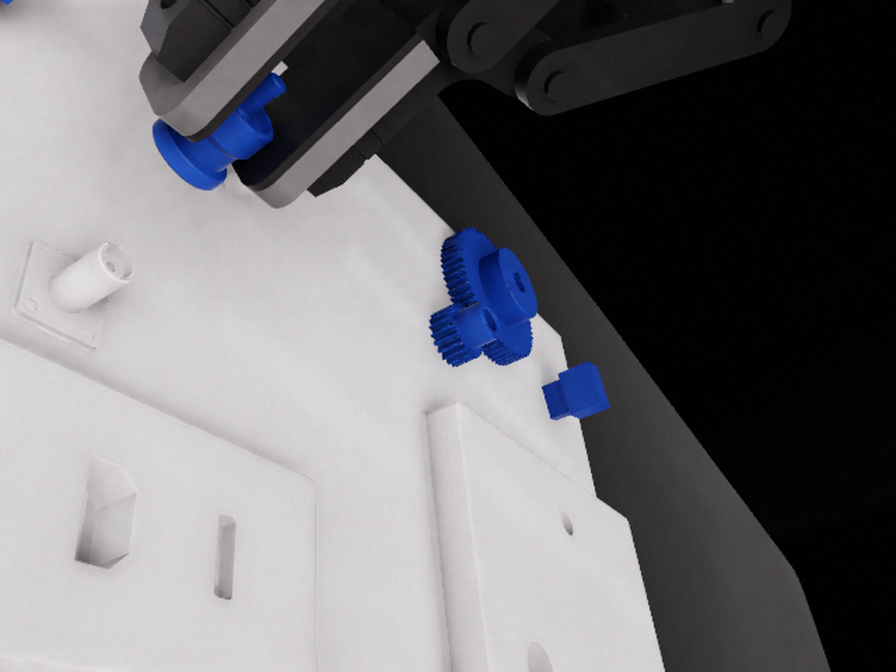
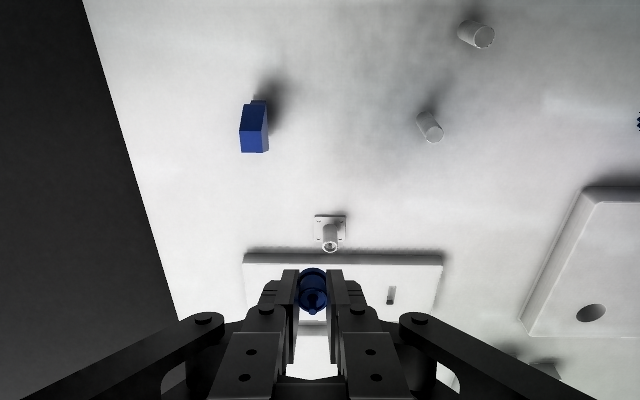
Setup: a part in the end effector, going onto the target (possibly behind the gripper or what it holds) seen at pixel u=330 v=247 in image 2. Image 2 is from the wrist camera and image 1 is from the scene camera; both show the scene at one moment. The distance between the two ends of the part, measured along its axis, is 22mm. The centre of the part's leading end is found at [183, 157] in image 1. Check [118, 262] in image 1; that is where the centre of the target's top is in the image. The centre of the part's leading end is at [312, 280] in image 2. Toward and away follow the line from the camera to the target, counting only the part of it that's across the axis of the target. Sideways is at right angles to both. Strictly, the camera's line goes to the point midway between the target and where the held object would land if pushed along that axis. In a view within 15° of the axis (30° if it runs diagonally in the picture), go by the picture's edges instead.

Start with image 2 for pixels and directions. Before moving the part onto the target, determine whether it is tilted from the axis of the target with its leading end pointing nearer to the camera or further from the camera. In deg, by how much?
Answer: 10° further
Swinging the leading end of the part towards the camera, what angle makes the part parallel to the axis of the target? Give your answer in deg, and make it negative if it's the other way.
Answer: 10
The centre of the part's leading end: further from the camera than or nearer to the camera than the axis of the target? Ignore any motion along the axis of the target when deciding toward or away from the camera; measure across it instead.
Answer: Nearer
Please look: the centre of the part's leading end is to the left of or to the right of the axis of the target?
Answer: Left
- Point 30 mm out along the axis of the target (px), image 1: [234, 189]
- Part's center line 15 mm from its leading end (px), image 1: [249, 104]
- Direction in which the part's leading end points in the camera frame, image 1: [-0.81, 0.51, 0.28]
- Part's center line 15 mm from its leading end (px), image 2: [312, 301]
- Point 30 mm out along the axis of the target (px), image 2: [331, 290]
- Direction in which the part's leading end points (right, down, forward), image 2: [-0.02, -0.39, 0.92]
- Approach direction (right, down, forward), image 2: [0.00, -0.54, 0.84]
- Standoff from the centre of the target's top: 0.0267 m
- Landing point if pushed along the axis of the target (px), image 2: [313, 242]
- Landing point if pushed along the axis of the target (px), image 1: [81, 225]
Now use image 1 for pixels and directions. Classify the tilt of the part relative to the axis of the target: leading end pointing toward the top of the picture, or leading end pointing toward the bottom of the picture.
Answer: Down
